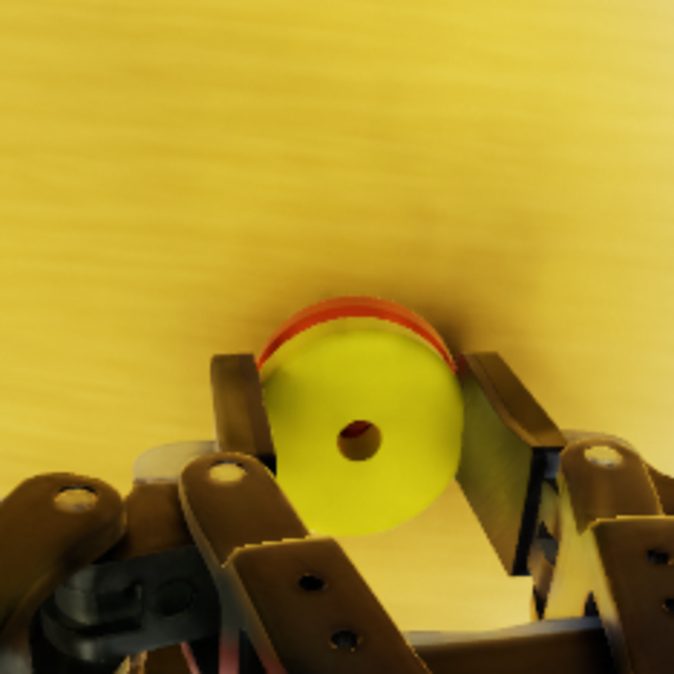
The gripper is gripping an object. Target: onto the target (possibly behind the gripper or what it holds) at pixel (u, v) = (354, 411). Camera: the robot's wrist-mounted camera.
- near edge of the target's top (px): [354, 310]
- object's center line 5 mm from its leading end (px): [355, 430]
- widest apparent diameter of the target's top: 213 px
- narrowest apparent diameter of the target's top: 191 px
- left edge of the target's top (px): [247, 411]
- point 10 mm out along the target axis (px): [354, 436]
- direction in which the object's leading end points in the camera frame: [-0.02, -0.22, 0.98]
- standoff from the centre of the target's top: 3.3 mm
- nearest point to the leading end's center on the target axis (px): [354, 419]
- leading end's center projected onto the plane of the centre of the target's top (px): [350, 411]
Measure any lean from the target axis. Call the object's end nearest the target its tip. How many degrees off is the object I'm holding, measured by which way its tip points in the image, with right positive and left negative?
-9.6°
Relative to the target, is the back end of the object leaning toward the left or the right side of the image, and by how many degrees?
Toward the right side, 9.6 degrees
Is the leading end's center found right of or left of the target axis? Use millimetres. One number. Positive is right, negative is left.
-0.6
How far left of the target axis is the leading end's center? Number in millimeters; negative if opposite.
0.6
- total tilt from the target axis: 9.6 degrees
